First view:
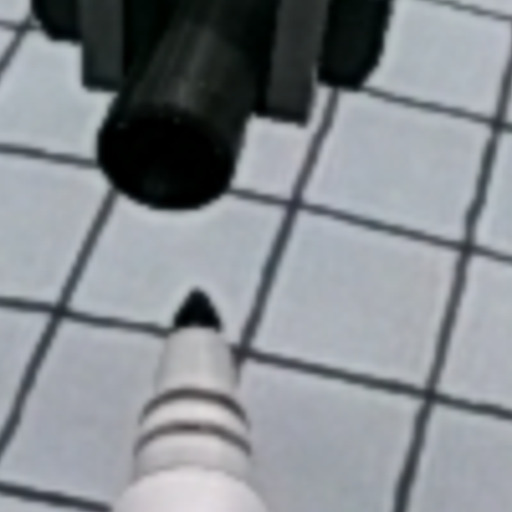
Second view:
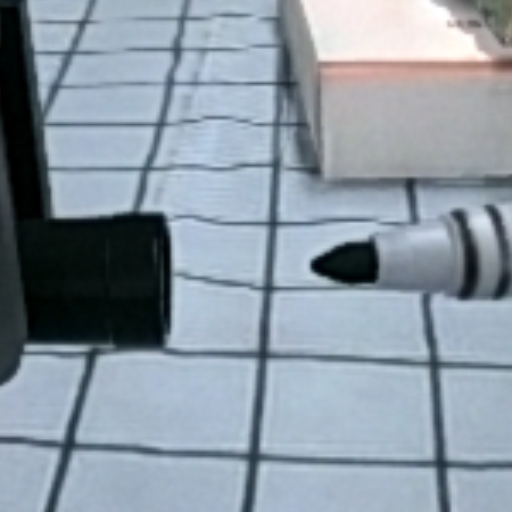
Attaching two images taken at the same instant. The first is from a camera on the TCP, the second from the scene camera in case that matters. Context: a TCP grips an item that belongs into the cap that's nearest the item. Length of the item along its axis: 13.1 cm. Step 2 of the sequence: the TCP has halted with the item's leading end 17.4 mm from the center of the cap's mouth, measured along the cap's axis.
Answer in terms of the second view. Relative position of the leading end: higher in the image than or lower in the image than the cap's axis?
higher
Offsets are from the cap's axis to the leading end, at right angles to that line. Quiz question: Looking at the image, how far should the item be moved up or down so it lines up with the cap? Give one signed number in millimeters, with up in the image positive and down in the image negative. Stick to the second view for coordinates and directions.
-1.5 mm
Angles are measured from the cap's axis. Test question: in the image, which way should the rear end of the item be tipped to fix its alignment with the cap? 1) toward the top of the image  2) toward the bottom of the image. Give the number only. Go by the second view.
2
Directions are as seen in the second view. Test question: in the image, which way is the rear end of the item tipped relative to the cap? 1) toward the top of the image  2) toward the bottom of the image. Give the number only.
1
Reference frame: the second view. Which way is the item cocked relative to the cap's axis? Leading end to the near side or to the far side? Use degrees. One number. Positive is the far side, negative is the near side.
-10.9
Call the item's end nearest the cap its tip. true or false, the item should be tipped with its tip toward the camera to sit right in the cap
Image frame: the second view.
false
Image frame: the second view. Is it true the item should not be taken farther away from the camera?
Yes
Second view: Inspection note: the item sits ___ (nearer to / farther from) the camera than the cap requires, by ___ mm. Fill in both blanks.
Farther from, 8.4 mm
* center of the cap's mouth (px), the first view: (163,161)
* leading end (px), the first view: (198,292)
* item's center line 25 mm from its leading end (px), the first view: (192,473)
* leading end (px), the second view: (311,266)
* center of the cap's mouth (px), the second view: (167,280)
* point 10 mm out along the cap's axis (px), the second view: (251,279)
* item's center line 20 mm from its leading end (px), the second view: (461,255)
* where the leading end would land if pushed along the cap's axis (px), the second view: (172,268)
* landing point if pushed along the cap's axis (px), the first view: (230,194)
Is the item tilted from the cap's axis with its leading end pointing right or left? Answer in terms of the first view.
left
